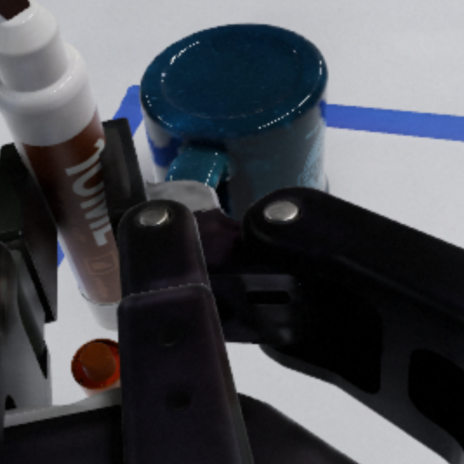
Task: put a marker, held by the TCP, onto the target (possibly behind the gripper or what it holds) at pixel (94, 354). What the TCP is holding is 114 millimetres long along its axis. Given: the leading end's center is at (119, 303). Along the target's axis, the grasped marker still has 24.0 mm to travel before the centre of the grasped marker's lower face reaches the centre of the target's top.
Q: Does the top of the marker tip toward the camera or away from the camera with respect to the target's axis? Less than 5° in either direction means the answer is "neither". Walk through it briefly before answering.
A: Leading end at (119, 303)
50 mm back along its center line: (84, 204)
If it were straight, that would be at (76, 182)
The difference has a component of 22.0 px toward the camera
At about 2.96 px/mm, that's 22.0 / 2.96 = 7.4 mm
Its top leans asin(7.4 / 50) = 9° that way, so its leading end points away from the camera
Answer: Toward
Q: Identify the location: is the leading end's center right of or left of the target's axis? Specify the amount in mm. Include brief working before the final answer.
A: Leading end at (119, 303), target at (94, 354)
Gap along the axis ≈ 24.0 mm
Pushed straight on, it lands at (134, 346)
Its miss has a component of 39.5 px right
Scale that way ≈ 3.14 px/mm
Offset = 39.5 / 3.14 = 12.6 mm
Answer: 12.6 mm right
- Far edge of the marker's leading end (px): (108, 278)
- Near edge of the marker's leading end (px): (130, 329)
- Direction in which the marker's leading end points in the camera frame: [0.19, 0.54, 0.82]
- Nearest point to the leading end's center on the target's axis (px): (76, 312)
